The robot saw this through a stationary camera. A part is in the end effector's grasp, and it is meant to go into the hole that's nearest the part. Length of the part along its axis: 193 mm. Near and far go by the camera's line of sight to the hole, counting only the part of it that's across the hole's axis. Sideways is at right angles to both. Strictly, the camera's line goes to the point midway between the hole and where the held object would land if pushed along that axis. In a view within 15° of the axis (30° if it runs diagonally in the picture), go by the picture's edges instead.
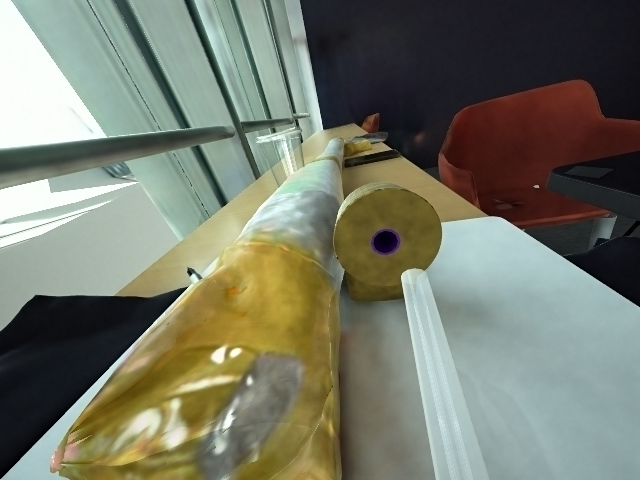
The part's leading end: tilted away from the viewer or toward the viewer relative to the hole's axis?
Toward
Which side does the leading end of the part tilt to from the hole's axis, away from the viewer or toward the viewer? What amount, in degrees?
Toward, 14°
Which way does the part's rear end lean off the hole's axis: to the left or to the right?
Left
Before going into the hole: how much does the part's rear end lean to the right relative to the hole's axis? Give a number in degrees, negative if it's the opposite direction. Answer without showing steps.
-12
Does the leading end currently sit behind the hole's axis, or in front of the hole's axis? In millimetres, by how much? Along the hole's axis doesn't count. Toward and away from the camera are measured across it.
In front, 3 mm
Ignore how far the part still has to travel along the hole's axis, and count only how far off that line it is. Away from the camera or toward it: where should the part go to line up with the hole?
Away from it
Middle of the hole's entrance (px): [385, 242]
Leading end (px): [413, 276]
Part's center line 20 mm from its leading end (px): [435, 368]
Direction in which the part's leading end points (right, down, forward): [0.18, -0.63, 0.76]
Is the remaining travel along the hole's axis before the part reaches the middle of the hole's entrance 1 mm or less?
No
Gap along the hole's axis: 33 mm
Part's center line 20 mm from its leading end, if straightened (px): [454, 347]
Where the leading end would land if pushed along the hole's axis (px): [388, 232]
